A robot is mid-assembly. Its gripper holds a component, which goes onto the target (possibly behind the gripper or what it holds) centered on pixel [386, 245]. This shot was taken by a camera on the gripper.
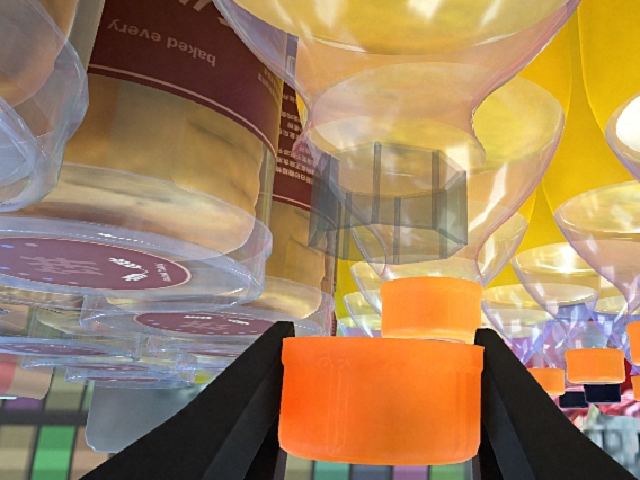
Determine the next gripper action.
Swing the component's rear end 4° toward the viewer, pivoting on its leading end. Shift the component 2 mm toward the viewer. Then slide it straight on.
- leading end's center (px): (384, 344)
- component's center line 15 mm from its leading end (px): (379, 446)
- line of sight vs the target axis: 75°
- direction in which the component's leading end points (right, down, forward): [0.04, -0.95, 0.30]
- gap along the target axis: 15 mm
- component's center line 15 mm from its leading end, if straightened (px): (380, 447)
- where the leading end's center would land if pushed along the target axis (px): (386, 248)
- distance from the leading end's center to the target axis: 2 mm
